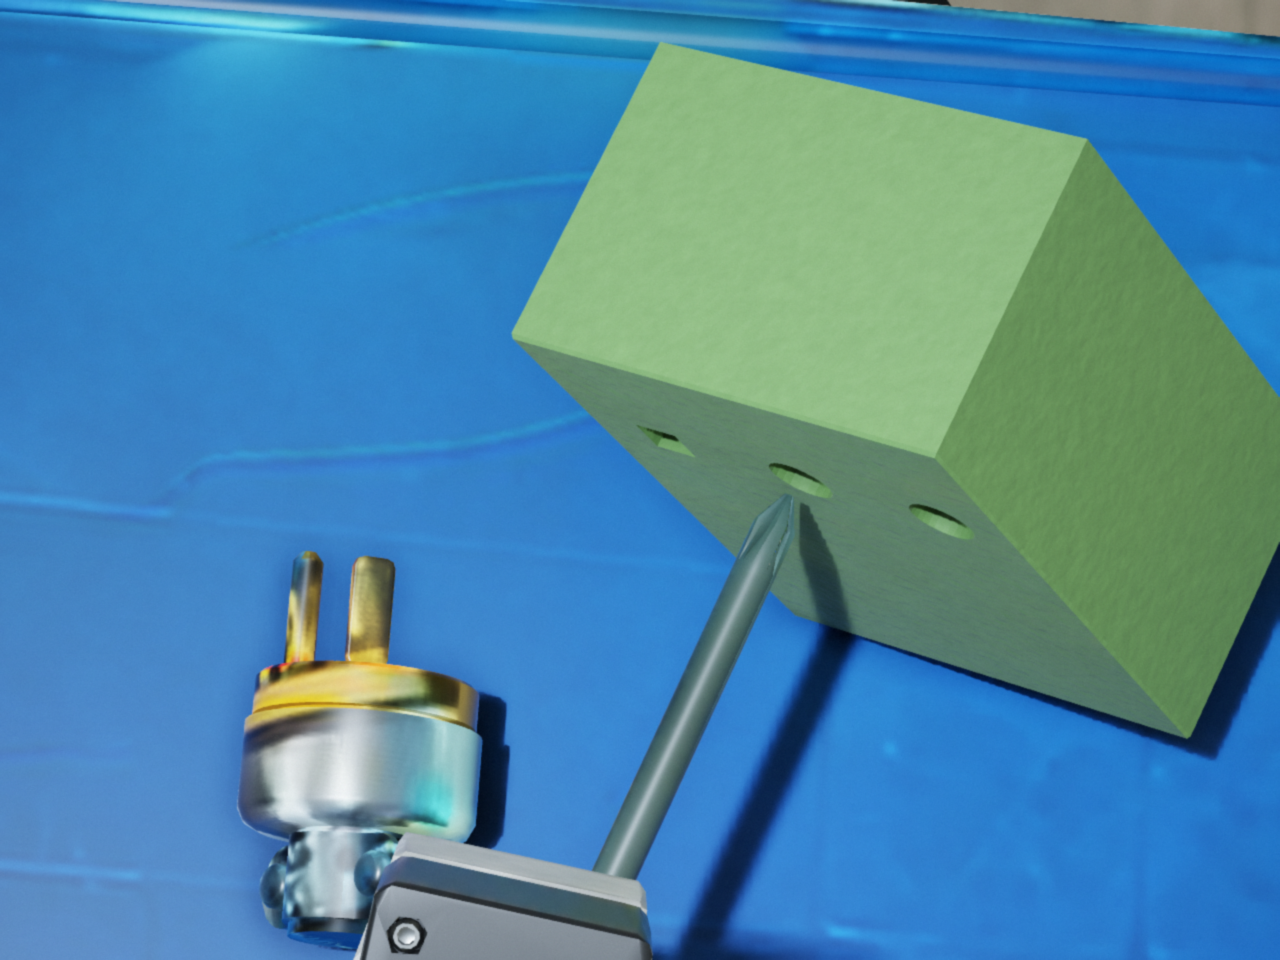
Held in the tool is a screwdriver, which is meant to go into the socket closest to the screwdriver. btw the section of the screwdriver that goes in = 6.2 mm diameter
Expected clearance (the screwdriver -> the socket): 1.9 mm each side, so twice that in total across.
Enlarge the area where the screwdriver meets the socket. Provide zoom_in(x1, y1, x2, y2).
zoom_in(650, 380, 930, 660)
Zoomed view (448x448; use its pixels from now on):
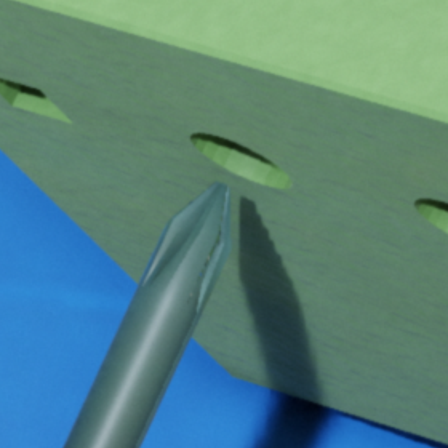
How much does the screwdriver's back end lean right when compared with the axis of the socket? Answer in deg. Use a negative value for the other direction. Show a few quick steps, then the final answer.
Leading end at (222, 184)
10 mm back along its center line: (176, 285)
If it were straight, that would be at (174, 284)
The difference has a component of 2.6 px right
At about 11.42 px/mm, that's 2.6 / 11.42 = 0.2 mm
Its back end leans asin(0.2 / 10) = 1° that way, so its leading end points left
Final answer: 1
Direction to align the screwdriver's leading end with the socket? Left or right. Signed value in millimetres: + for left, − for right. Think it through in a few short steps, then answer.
Leading end at (222, 184), socket at (241, 160)
Gap along the axis ≈ 2.7 mm
Pushed straight in, it lands at (235, 158)
Its miss has a component of 6.3 px left
Scale that way ≈ 11.37 px/mm
Offset = 6.3 / 11.37 = 0.6 mm
Final answer: -0.6
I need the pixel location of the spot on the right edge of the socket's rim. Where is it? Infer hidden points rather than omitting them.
(292, 185)
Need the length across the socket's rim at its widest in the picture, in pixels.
114 px
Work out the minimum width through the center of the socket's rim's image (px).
28 px
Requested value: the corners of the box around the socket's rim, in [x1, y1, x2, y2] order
[190, 132, 292, 188]
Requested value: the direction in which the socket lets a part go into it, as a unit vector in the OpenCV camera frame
[0.43, -0.87, 0.23]
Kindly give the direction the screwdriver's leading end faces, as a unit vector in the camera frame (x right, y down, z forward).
[0.41, -0.88, 0.23]
